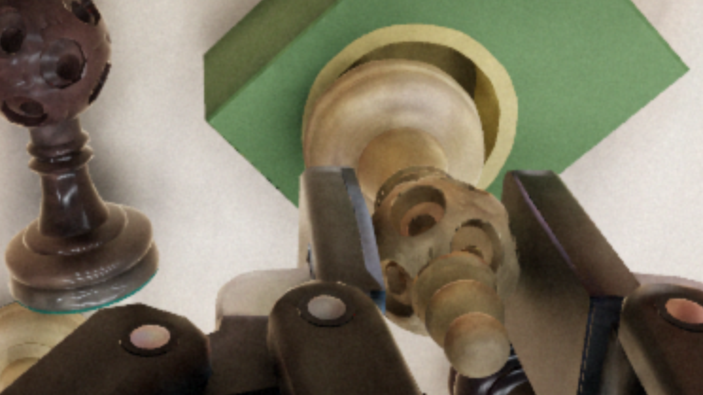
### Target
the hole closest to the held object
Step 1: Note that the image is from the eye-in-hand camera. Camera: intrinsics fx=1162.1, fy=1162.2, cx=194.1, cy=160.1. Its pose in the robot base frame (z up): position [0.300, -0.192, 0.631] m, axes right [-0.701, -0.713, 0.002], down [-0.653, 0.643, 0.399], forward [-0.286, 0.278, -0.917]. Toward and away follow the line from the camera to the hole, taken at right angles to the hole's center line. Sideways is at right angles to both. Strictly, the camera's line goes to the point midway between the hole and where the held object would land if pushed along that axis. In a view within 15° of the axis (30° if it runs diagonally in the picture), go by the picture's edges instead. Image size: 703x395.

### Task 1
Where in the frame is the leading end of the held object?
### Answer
(390, 139)

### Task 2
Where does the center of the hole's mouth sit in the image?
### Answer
(409, 126)

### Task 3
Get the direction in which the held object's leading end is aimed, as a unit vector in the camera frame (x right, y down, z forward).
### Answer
[0.00, -0.40, 0.91]

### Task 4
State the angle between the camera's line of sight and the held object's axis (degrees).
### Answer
25°

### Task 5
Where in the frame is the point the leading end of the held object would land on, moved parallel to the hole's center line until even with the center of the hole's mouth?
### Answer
(387, 132)

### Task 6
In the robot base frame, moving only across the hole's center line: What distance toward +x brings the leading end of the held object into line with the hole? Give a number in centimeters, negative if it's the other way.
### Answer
-0.17

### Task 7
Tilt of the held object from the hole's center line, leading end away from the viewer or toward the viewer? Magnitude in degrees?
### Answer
0°

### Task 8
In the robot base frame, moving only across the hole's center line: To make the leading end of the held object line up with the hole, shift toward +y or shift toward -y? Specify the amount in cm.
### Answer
-y, 0.34 cm

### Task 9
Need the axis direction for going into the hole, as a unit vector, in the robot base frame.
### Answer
[0.00, 0.00, -1.00]

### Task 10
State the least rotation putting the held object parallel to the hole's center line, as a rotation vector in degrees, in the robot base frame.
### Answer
[0, 0, 0]

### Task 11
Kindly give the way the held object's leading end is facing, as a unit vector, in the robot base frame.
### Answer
[0.00, 0.00, -1.00]
